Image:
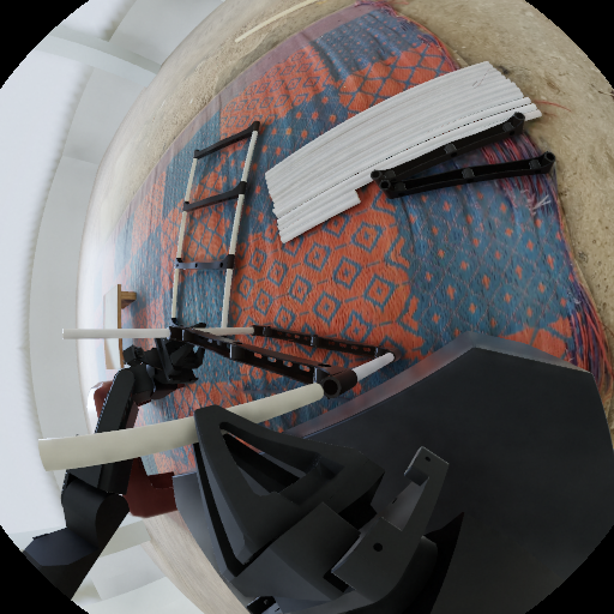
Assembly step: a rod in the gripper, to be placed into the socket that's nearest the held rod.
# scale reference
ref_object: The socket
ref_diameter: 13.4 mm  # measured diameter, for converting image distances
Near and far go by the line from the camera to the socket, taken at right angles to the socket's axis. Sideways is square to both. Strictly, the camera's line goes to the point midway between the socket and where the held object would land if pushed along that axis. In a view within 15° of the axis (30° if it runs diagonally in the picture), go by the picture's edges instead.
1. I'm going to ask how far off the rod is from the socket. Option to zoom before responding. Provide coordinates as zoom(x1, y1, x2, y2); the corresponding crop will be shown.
zoom(260, 320, 380, 440)
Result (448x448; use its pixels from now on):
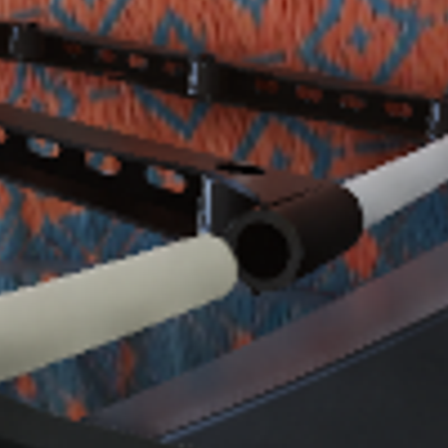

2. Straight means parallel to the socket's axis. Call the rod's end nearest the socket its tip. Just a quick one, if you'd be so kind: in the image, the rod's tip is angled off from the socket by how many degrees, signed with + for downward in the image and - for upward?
+2°

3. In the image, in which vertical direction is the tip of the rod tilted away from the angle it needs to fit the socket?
Down

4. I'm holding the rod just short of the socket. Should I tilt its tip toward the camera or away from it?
Away from the camera.

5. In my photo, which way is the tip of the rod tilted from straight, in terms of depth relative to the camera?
Toward the camera

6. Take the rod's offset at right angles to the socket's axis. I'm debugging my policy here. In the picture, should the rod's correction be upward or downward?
Downward

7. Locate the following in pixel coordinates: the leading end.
[209, 266]

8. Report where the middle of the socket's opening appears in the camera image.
[262, 250]

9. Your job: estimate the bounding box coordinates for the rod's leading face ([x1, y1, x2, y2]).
[183, 234, 236, 297]

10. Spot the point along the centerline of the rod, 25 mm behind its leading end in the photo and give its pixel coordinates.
[126, 296]

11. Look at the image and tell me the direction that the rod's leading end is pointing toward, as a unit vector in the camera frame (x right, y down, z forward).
[0.63, 0.03, 0.78]

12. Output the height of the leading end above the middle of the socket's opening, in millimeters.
22

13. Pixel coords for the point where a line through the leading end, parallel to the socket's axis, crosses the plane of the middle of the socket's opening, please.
[262, 243]
